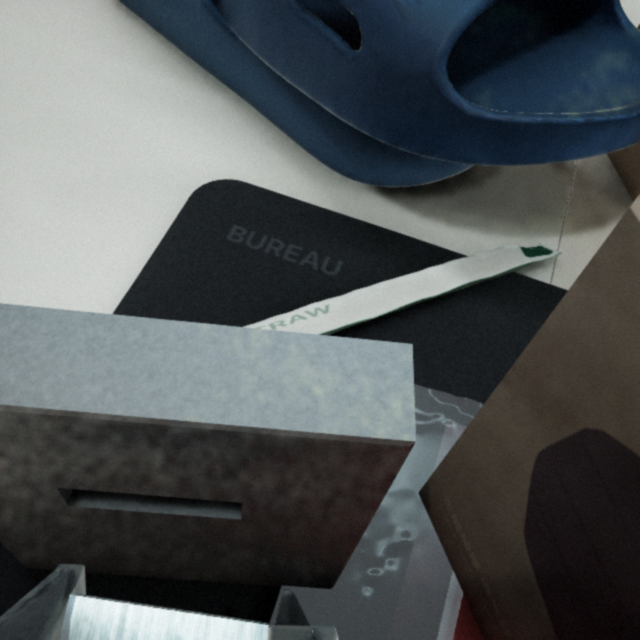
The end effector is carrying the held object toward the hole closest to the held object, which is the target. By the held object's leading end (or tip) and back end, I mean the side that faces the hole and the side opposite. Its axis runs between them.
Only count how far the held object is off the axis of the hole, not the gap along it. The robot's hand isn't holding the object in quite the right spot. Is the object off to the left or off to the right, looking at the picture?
It's off to the right.

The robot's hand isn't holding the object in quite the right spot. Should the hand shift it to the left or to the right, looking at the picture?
It should shift it to the left.

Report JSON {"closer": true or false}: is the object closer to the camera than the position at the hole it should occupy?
{"closer": true}

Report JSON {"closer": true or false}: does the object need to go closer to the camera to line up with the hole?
{"closer": false}

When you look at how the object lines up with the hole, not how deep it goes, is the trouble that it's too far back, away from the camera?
No

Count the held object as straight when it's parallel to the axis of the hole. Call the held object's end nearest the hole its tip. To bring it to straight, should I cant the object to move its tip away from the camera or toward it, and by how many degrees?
Tip toward the camera, 2°
